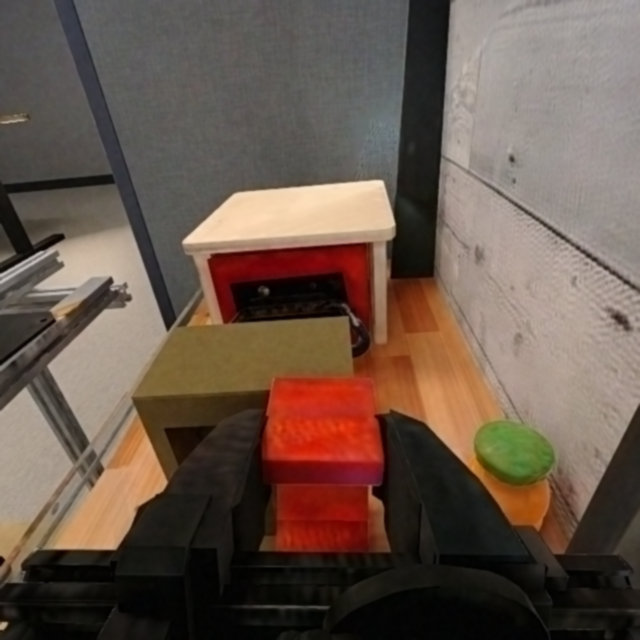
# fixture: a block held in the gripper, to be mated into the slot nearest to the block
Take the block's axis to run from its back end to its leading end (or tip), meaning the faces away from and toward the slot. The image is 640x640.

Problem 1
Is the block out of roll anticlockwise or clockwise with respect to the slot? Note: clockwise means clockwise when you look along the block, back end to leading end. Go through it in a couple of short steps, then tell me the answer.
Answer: Across its leading end, its midline runs from (279, 447) to (366, 448)
Matched to the slot, that would run from (279, 450) to (366, 446)
So it's rolled about 4° clockwise
=> clockwise
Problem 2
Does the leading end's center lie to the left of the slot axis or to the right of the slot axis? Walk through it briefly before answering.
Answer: Leading end at (323, 448), slot at (227, 487)
Gap along the axis ≈ 1.1 mm
Pushed straight in, it lands at (323, 445)
Its miss has a component of 88.2 px to the right
Scale that way ≈ 2.91 px/mm
Offset = 88.2 / 2.91 = 30.3 mm
=> right
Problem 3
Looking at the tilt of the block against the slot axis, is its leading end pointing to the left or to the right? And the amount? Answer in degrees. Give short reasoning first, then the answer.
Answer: Leading end at (323, 448)
30 mm back along its center line: (321, 538)
If it were straight, that would be at (321, 538)
The difference has a component of 0.2 px to the right
At about 3.79 px/mm, that's 0.2 / 3.79 = 0.1 mm
Its back end leans asin(0.1 / 30) = 0° that way
=> 0°
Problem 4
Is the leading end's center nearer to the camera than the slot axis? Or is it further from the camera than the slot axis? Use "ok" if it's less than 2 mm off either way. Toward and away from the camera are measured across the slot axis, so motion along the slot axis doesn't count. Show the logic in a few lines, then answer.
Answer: Leading end at (323, 448), slot at (227, 487)
Gap along the axis ≈ 1.1 mm
Pushed straight in, it lands at (323, 445)
Its miss has a component of 52.9 px nearer to the camera
Scale that way ≈ 1.93 px/mm
Offset = 52.9 / 1.93 = 27.4 mm
=> nearer
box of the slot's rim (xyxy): [163, 423, 280, 537]
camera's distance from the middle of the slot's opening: 15.8 cm
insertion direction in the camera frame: [0.02, -0.51, 0.86]
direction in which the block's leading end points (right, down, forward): [0.02, -0.52, 0.86]
